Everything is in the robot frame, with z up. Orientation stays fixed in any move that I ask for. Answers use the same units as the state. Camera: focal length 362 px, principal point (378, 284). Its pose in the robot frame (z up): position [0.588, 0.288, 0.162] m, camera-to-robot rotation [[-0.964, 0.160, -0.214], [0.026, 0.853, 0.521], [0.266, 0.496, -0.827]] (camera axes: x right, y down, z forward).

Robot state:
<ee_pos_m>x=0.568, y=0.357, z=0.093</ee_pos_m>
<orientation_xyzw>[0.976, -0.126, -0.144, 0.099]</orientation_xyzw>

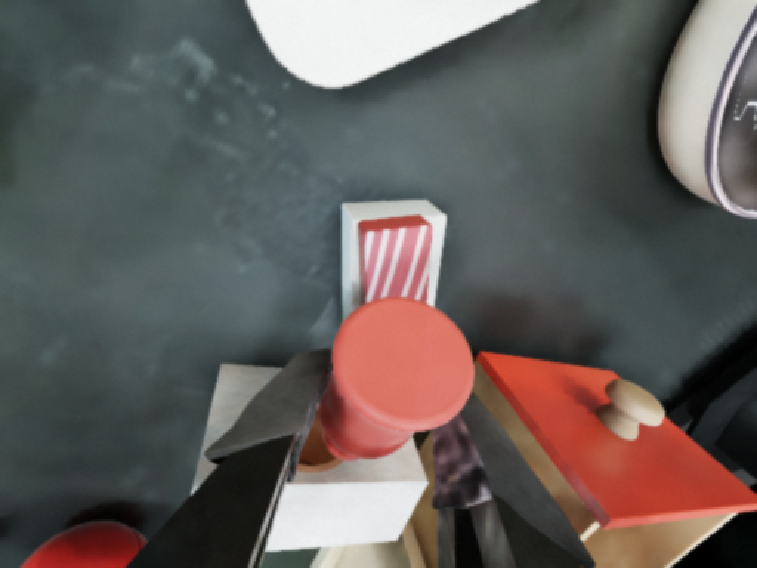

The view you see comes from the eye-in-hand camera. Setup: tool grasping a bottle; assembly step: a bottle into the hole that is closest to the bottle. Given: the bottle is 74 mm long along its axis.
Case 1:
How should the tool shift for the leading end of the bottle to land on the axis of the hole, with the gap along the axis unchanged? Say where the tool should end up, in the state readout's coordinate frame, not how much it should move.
x=0.578, y=0.354, z=0.081
